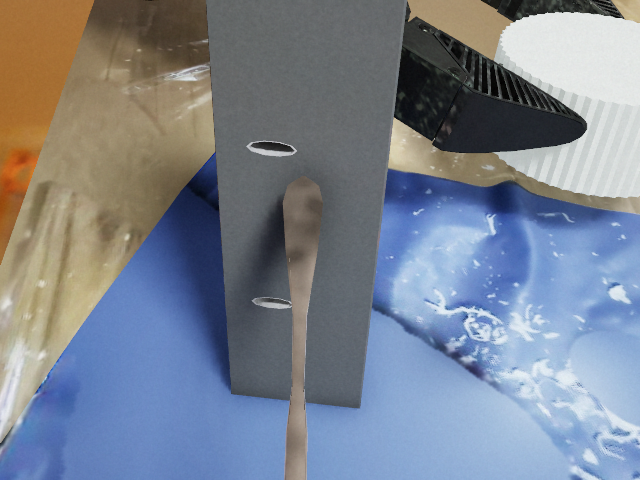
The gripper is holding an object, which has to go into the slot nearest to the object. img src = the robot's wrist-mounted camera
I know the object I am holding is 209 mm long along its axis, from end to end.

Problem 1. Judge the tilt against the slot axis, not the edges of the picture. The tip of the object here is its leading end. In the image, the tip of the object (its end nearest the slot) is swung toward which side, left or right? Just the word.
left

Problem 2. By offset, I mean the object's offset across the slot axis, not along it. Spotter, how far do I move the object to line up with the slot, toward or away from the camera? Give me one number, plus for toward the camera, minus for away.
+4 mm

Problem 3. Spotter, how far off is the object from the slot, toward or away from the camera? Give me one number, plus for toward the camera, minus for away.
-4 mm

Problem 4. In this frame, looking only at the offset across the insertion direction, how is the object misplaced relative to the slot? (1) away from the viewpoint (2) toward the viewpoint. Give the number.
1

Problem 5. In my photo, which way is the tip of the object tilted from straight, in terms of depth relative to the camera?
Toward the camera

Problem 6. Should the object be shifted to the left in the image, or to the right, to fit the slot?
It should be shifted to the left.
